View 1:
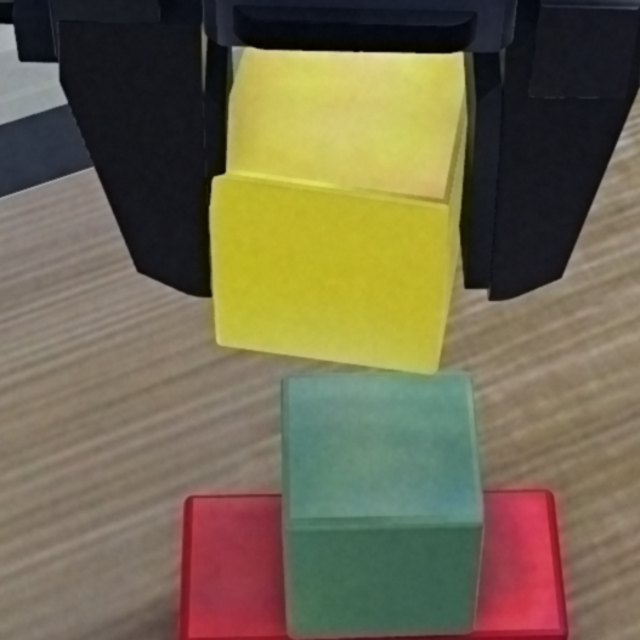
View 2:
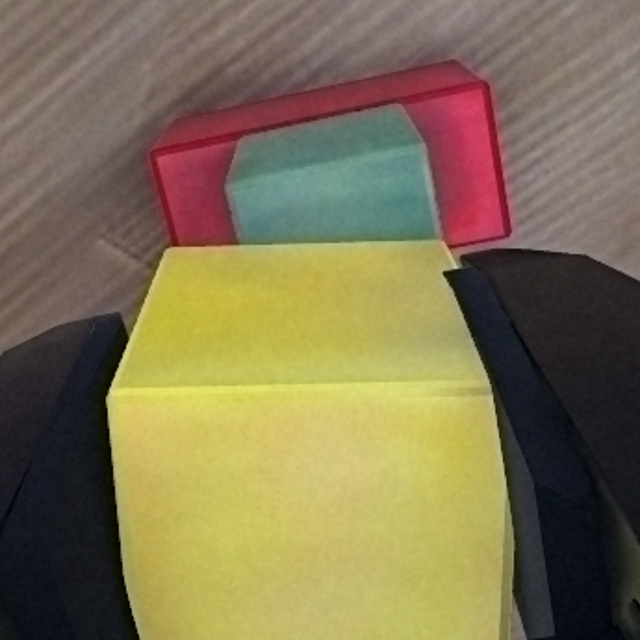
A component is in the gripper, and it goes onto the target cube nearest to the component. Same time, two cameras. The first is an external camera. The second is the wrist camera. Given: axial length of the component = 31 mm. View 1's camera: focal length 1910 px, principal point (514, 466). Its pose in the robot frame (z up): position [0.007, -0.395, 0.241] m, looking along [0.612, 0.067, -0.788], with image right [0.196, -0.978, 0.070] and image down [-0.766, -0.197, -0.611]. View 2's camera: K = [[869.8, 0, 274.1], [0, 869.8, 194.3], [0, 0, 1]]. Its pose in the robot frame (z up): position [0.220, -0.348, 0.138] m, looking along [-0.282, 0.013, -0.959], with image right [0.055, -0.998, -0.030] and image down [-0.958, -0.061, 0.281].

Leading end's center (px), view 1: (343, 282)
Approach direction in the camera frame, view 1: [-0.07, 0.61, 0.79]
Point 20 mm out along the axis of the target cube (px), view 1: (382, 354)
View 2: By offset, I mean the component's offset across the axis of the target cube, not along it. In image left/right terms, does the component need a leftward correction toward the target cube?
No
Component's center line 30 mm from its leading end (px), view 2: (317, 560)
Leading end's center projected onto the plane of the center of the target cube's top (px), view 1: (344, 439)
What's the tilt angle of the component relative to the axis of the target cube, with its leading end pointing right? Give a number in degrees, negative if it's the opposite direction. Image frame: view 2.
-1
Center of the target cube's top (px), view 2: (343, 258)
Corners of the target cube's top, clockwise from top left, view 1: (280, 369), (472, 366), (486, 522), (281, 527)
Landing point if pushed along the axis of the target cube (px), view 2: (306, 258)
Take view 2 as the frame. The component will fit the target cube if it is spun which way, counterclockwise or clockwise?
counterclockwise
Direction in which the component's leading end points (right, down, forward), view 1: [-0.09, 0.61, 0.79]
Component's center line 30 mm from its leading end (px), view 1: (348, 110)
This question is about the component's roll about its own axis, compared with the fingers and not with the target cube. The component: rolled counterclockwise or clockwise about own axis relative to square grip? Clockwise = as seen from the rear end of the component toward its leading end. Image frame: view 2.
Clockwise
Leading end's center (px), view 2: (307, 368)
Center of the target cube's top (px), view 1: (380, 444)
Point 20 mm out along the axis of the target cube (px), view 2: (351, 316)
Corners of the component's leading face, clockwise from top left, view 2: (163, 245), (445, 237), (440, 483), (181, 489)
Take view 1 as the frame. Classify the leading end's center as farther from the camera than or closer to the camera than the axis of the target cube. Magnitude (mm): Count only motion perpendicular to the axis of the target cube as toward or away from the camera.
Farther, 0.9 mm
